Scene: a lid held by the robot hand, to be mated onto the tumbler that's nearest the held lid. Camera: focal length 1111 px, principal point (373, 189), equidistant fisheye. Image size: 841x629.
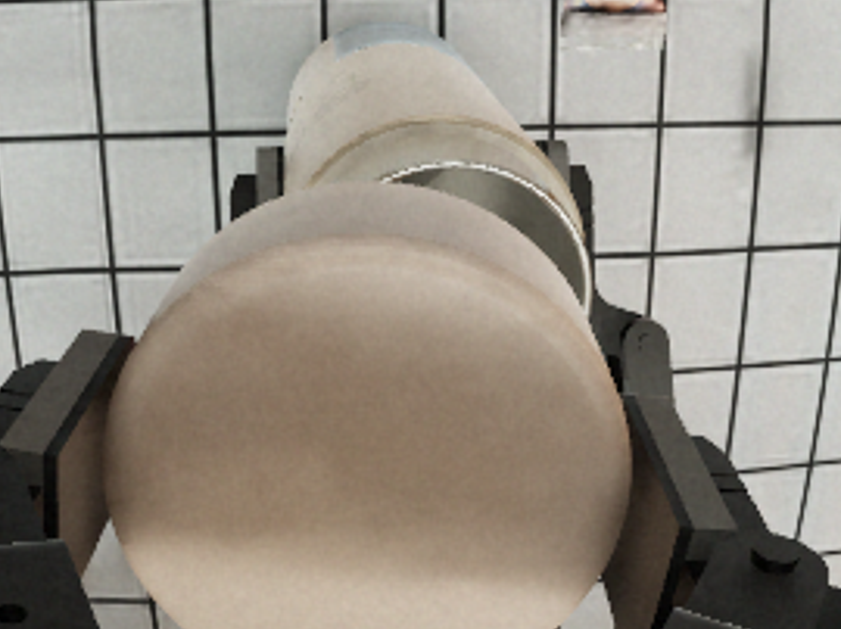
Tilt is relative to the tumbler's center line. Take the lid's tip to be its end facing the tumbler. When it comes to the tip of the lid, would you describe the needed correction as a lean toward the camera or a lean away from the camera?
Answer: Toward
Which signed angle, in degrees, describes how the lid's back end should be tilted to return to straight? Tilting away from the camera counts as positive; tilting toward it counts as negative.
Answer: +3°
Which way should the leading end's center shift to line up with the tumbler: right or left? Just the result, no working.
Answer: right
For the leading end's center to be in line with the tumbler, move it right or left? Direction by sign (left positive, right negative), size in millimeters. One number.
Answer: -15.8
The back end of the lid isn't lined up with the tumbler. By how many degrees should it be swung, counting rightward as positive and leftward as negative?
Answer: +5°
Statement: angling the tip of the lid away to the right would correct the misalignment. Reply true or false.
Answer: false
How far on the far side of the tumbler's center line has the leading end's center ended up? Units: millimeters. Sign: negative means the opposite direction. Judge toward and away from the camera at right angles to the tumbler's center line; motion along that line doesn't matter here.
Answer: -11.8
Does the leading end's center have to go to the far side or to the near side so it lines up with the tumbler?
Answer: far side
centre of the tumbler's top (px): (448, 303)
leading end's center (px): (370, 404)
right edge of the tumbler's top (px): (593, 267)
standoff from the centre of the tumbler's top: 55.8 mm
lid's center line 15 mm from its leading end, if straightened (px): (377, 458)
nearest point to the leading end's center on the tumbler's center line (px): (497, 449)
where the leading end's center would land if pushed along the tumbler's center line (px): (352, 266)
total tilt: 5°
